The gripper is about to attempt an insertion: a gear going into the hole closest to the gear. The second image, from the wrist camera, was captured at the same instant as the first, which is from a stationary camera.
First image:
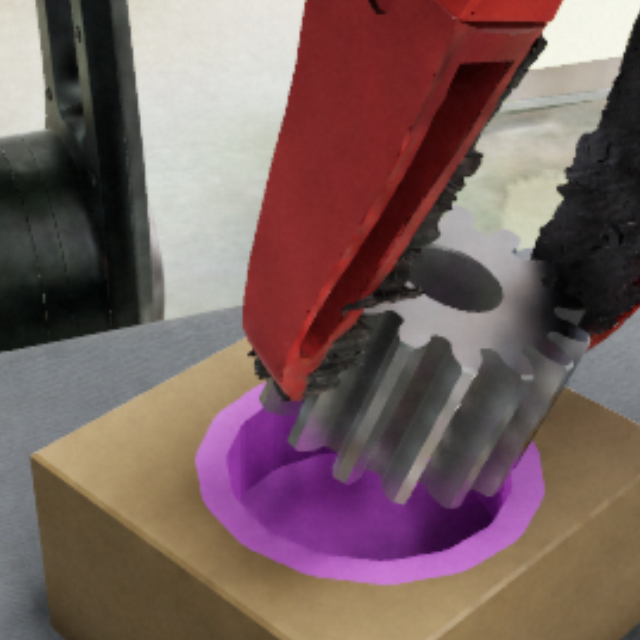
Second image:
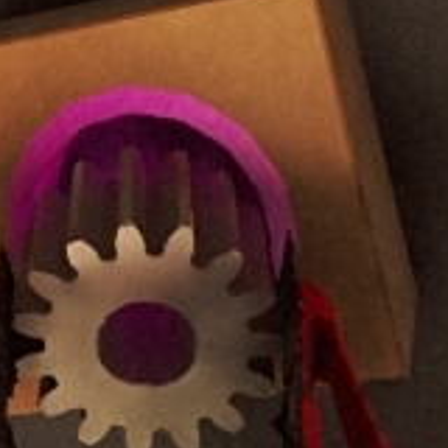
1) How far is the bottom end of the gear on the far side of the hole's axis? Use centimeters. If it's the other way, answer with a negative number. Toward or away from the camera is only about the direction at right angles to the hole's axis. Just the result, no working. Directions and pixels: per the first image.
0.1
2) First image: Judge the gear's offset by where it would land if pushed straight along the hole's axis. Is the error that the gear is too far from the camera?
Yes
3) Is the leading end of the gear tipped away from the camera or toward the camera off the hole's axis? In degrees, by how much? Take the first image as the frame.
away, 1°
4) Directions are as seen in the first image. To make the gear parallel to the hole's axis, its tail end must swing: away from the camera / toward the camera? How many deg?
away, 1°
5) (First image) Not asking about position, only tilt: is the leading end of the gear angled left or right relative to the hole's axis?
left
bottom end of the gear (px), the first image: (385, 408)
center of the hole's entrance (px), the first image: (368, 463)
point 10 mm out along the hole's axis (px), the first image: (371, 412)
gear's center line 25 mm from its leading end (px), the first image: (451, 276)
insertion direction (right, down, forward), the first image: [0.02, 0.78, 0.63]
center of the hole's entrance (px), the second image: (146, 233)
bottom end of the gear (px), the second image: (145, 255)
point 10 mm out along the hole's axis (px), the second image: (132, 252)
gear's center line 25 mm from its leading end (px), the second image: (146, 345)
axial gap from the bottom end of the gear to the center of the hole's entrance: 1.0 cm
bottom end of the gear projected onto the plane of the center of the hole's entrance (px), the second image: (159, 236)
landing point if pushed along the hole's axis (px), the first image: (382, 460)
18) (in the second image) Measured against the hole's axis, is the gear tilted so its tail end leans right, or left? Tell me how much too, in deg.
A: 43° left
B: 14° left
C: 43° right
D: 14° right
D
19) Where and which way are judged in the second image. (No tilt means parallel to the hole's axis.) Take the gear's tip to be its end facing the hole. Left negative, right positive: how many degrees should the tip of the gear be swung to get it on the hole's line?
14°
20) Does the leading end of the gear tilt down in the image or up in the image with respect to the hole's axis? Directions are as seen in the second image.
up
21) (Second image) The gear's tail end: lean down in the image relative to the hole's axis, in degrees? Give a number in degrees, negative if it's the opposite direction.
11
